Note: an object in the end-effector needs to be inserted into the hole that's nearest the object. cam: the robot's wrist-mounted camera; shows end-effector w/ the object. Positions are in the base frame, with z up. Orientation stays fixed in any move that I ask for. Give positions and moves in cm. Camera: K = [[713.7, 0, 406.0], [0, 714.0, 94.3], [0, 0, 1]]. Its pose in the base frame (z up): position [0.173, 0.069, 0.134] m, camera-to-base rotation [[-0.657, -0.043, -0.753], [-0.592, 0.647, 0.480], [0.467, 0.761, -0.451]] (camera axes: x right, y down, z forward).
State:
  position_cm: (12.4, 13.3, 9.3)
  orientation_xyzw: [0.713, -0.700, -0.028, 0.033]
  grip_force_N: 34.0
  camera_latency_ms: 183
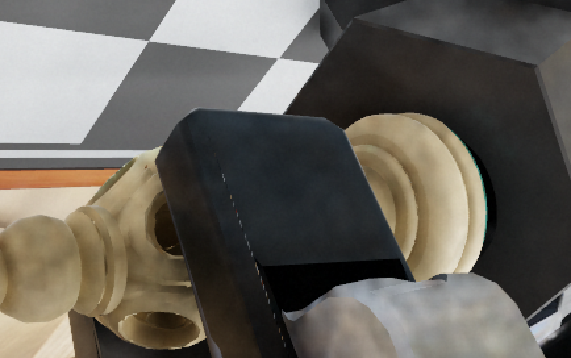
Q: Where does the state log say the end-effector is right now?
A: (12.4, 13.3, 9.3)
